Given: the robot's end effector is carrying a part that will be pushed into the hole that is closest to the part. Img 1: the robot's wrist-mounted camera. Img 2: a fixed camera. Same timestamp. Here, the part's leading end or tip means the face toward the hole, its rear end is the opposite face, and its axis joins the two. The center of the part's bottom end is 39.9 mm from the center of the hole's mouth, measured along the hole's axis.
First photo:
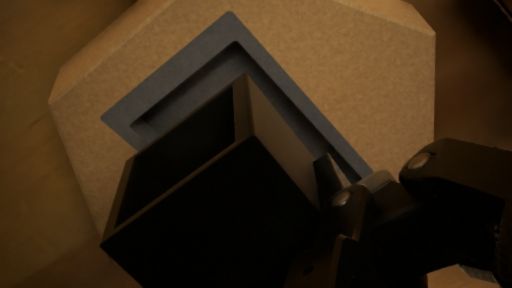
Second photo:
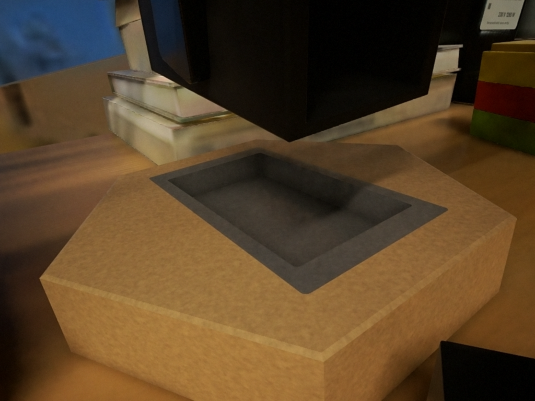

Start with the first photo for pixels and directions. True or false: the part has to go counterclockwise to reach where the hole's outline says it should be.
True.

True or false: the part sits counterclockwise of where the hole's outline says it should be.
False.

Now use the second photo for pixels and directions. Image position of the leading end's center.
x=266, y=80

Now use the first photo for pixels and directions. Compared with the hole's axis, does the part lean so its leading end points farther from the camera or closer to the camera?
farther

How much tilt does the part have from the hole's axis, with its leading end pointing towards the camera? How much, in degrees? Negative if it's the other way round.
-8.7

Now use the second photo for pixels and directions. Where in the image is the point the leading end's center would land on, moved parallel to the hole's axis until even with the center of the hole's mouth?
x=275, y=199

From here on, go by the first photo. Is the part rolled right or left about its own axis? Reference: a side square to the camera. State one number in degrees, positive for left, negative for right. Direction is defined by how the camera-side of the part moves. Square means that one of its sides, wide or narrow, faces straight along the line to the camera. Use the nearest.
28.3

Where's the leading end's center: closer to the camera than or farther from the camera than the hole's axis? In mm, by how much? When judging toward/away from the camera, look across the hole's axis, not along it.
closer, 8.2 mm

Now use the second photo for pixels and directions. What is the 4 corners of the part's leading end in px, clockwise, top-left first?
x=150, y=71, x=256, y=51, x=431, y=94, x=287, y=144

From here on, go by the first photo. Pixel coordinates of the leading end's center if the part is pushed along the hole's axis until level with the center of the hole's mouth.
x=254, y=142

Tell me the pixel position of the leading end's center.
x=267, y=213

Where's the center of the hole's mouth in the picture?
x=258, y=160

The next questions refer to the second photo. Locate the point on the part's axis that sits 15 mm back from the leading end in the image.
x=263, y=26

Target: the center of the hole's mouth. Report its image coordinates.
x=271, y=190

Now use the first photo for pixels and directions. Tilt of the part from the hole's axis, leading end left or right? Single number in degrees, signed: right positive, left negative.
0.5

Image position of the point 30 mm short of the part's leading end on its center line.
x=276, y=272

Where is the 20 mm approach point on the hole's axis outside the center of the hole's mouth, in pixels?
x=264, y=193

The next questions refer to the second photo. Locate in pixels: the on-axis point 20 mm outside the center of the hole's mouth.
x=267, y=138

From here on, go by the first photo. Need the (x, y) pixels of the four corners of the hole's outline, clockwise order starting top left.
x=127, y=125, x=235, y=39, x=373, y=191, x=275, y=254

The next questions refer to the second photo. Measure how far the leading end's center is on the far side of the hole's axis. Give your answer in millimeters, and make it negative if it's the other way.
-8.1

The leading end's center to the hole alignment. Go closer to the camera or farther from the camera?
farther

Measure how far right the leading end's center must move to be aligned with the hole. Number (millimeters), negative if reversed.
-1.0
